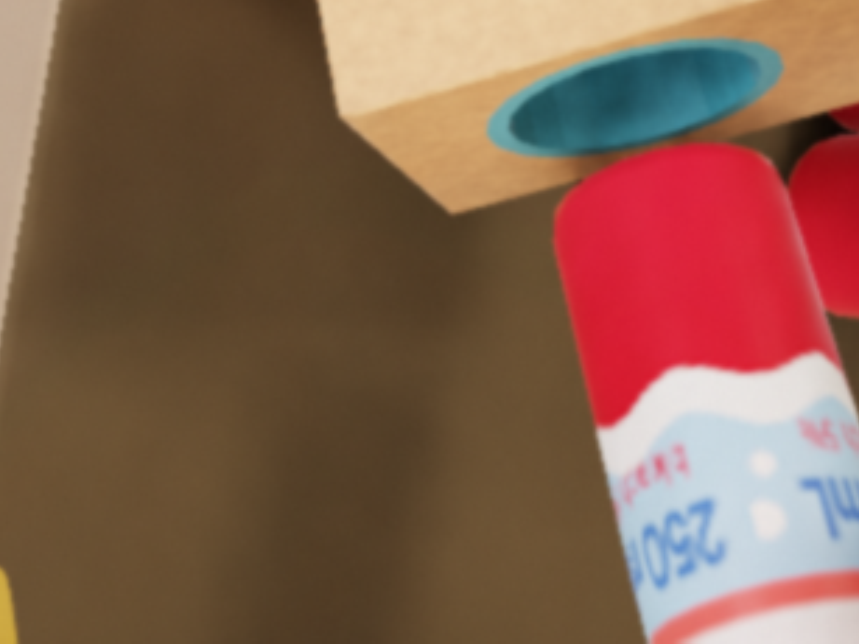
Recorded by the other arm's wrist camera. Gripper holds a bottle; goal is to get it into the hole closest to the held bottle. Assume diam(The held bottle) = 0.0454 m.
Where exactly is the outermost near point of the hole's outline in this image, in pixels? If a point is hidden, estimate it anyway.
(623, 57)

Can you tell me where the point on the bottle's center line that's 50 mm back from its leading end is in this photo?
(730, 441)

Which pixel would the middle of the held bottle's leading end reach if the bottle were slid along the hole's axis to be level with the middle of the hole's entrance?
(650, 145)

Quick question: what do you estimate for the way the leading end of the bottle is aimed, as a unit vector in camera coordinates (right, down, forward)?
[-0.16, -0.79, 0.60]

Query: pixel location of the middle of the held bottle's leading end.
(662, 192)

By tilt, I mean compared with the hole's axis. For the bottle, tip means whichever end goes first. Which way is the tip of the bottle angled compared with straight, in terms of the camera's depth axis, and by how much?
Away from the camera, 9.1°

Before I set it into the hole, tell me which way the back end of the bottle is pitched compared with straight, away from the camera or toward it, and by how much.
Toward the camera by 9.1°

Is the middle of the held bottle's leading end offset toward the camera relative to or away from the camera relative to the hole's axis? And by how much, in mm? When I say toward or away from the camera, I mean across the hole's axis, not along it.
away, 28.7 mm

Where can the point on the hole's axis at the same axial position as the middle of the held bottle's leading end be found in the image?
(647, 150)

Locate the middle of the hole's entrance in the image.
(634, 101)

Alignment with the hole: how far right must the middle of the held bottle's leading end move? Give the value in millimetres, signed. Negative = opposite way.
-0.8
